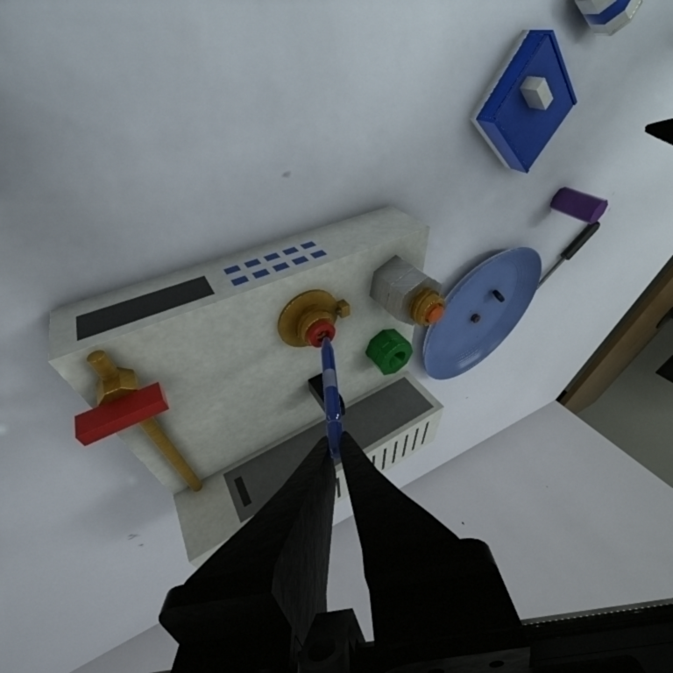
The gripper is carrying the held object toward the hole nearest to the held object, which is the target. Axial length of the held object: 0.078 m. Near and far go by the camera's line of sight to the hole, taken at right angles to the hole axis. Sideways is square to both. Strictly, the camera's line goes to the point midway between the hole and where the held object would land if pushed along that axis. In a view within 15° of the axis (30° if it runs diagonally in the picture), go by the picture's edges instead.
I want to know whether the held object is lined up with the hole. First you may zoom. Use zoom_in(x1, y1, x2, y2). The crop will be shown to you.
zoom_in(300, 320, 400, 420)
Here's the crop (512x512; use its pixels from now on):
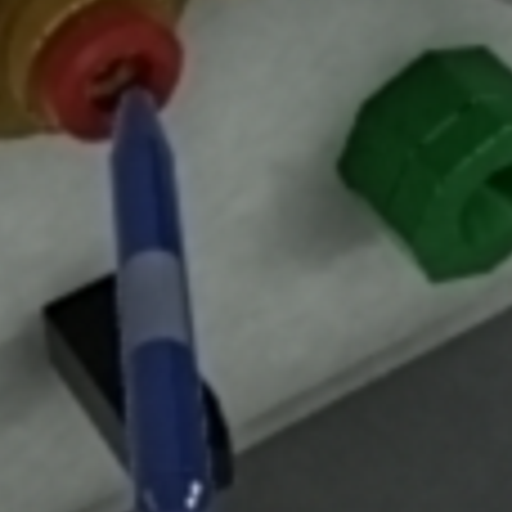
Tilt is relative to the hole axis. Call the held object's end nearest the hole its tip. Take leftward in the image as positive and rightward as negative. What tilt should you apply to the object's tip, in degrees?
23°
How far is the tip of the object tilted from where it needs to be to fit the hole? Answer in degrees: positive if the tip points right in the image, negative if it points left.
+23°
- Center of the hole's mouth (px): [125, 89]
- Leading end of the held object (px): [135, 96]
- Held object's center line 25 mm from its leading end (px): [150, 250]
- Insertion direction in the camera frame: [-0.52, -0.58, 0.63]
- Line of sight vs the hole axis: 49 degrees
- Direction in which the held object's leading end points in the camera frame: [-0.09, -0.67, 0.73]
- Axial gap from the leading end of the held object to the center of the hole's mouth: 2.0 mm
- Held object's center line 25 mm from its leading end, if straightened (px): [247, 226]
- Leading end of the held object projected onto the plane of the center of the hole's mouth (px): [127, 86]
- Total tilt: 26 degrees
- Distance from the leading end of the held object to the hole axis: 0.4 mm
